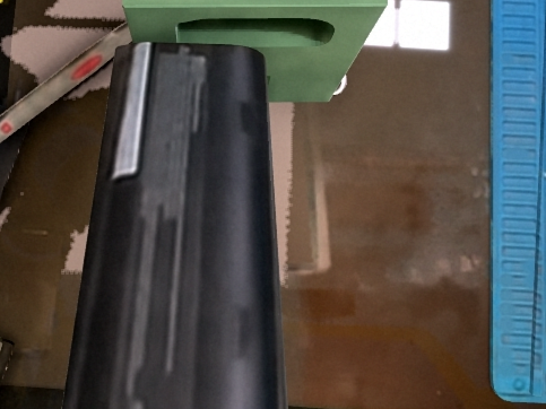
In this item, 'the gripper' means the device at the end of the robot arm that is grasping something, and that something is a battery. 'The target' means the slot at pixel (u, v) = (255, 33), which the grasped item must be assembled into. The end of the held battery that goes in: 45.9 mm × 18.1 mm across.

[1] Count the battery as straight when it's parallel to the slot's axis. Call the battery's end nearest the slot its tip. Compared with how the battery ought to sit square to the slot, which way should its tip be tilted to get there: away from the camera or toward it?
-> Toward it

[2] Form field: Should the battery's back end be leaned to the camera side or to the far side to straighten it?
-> The back end should be leaned 9° to the far side.

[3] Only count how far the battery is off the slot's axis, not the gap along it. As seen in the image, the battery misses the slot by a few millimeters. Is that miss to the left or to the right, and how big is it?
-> To the left, 19 mm

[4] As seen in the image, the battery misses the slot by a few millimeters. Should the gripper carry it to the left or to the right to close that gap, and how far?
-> To the right, 19 mm

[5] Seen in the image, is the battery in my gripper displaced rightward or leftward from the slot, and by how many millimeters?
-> Leftward, 19 mm

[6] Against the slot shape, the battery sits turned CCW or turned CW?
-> CW

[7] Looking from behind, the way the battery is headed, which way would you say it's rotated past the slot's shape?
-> Clockwise.

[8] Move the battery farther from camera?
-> No
